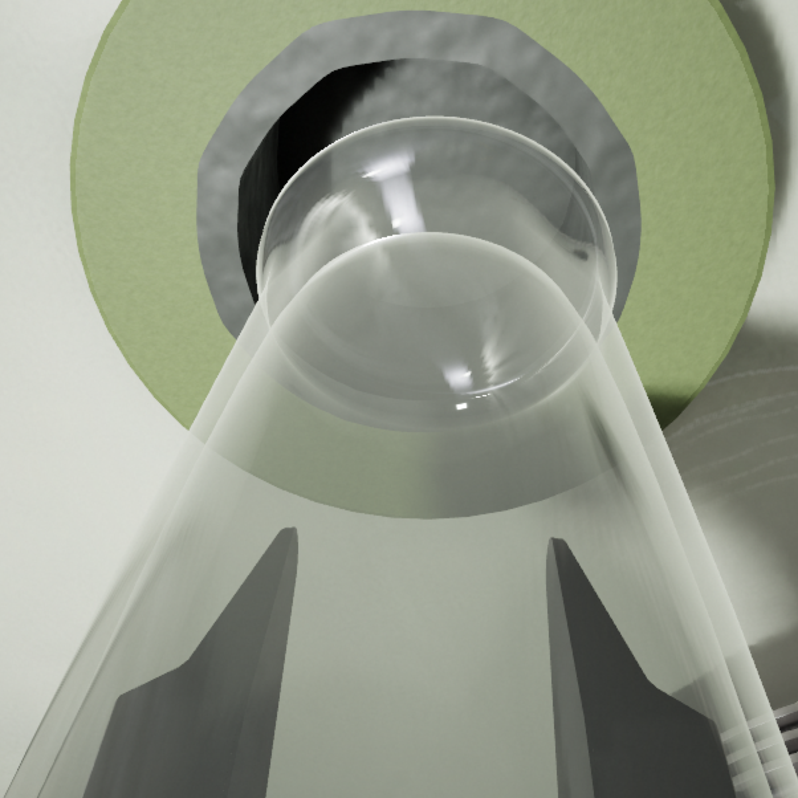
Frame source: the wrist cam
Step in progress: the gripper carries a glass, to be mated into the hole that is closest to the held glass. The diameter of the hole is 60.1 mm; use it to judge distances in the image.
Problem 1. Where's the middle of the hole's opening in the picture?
[415, 243]

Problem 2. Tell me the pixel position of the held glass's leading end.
[435, 273]

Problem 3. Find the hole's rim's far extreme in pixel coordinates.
[401, 400]

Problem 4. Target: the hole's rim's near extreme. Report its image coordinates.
[432, 53]

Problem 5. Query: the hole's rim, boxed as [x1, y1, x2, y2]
[237, 59, 597, 399]

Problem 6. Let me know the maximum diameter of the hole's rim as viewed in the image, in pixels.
365 px

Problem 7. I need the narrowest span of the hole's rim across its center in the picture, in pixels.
340 px

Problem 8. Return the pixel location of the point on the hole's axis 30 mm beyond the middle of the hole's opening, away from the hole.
[405, 323]

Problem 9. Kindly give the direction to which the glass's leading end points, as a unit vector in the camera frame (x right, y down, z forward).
[0.05, -0.68, 0.73]

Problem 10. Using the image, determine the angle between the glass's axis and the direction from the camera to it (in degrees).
35°

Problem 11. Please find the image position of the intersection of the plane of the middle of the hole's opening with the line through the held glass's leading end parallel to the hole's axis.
[436, 260]

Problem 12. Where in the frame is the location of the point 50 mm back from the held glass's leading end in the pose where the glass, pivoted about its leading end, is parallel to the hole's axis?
[423, 440]

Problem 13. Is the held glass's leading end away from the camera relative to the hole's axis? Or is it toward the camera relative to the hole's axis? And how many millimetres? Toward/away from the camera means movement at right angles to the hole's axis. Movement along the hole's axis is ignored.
Away, 2.7 mm

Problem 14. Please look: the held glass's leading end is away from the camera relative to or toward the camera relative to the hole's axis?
Away

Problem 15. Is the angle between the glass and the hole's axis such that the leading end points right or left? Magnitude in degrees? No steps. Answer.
Left, 1°

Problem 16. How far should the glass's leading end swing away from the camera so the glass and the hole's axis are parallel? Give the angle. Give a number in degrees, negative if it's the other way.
12

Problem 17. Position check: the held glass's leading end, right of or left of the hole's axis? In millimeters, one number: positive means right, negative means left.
3.7

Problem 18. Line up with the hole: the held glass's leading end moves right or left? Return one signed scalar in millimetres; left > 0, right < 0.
3.7
